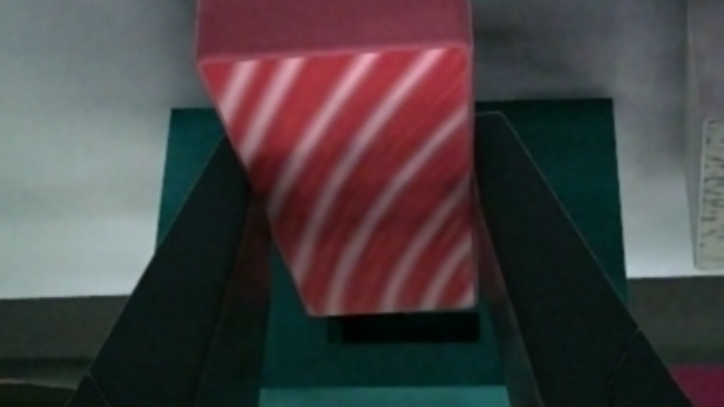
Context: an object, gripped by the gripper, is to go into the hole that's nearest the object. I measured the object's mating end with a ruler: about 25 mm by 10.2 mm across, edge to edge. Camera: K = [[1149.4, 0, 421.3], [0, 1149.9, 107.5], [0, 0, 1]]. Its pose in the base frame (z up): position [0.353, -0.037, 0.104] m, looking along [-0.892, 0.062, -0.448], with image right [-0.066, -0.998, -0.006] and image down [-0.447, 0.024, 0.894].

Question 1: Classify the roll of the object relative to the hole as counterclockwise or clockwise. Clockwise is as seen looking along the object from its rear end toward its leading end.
Counterclockwise
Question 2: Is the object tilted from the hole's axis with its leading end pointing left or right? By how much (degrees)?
1° left
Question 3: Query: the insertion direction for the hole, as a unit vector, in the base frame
[-1.00, 0.00, 0.00]
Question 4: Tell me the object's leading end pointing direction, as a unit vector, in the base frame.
[-1.00, 0.02, 0.02]
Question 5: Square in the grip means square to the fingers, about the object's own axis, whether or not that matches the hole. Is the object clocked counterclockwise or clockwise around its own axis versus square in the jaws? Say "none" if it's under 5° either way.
none
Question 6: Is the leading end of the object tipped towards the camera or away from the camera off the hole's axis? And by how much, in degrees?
1° towards
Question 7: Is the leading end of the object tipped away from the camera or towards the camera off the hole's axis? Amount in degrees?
1° towards
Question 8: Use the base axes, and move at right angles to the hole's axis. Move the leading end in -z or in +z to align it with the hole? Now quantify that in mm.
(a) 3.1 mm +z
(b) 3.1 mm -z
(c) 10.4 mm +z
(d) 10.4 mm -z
b
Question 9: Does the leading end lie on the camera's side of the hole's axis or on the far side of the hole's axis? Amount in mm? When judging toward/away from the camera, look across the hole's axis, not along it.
3.2 mm to the camera's side
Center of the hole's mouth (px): [403, 311]
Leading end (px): [392, 280]
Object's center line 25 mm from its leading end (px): [377, 215]
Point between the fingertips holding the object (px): [379, 134]
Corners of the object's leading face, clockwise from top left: [307, 253], [474, 243], [478, 308], [307, 318]
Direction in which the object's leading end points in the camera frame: [0.05, 0.47, 0.88]
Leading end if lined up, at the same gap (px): [389, 260]
